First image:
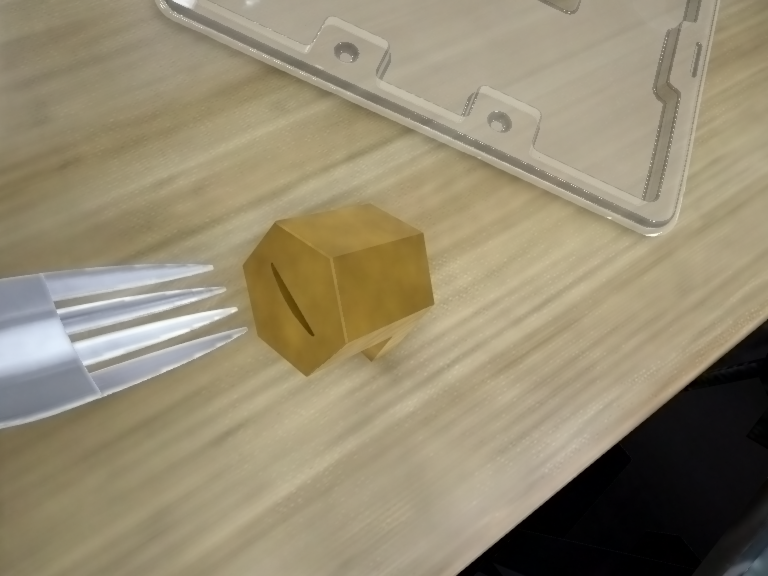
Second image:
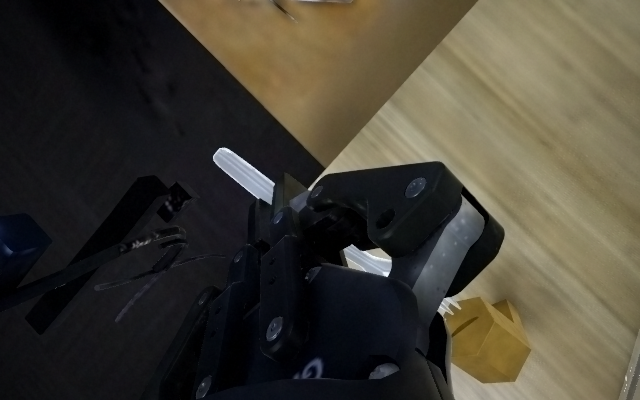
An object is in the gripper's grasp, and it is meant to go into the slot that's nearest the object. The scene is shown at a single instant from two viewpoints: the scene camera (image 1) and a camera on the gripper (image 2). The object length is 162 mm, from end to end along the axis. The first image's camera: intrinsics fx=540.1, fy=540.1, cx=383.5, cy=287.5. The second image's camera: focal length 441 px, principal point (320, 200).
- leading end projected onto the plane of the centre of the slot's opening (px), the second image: (471, 333)
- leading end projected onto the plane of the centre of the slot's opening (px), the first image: (297, 278)
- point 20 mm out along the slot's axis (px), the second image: (441, 311)
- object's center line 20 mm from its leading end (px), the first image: (150, 318)
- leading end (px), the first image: (231, 298)
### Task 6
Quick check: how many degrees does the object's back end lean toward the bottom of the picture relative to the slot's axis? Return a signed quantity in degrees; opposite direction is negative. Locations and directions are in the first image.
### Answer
-2
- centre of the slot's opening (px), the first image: (290, 301)
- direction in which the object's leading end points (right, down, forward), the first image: [0.61, -0.19, 0.77]
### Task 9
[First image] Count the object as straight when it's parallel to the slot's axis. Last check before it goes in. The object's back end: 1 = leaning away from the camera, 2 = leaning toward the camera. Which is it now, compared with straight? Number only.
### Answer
2
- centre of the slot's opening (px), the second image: (462, 326)
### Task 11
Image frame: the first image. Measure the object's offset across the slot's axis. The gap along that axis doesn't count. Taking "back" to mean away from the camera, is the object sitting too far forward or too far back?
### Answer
too far forward
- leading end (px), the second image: (449, 317)
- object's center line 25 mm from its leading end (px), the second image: (422, 299)
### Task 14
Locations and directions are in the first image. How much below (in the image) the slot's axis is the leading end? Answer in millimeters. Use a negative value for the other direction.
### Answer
-5
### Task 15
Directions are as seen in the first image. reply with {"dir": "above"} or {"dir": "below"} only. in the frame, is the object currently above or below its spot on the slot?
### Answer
{"dir": "above"}
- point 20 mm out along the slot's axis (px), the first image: (226, 322)
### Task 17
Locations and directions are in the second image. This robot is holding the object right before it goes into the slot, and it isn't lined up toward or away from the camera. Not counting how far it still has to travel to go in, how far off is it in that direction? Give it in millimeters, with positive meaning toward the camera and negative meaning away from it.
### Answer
+8 mm
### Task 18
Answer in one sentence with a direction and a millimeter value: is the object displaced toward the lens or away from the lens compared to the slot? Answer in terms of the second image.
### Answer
It is displaced 8 mm toward the lens.
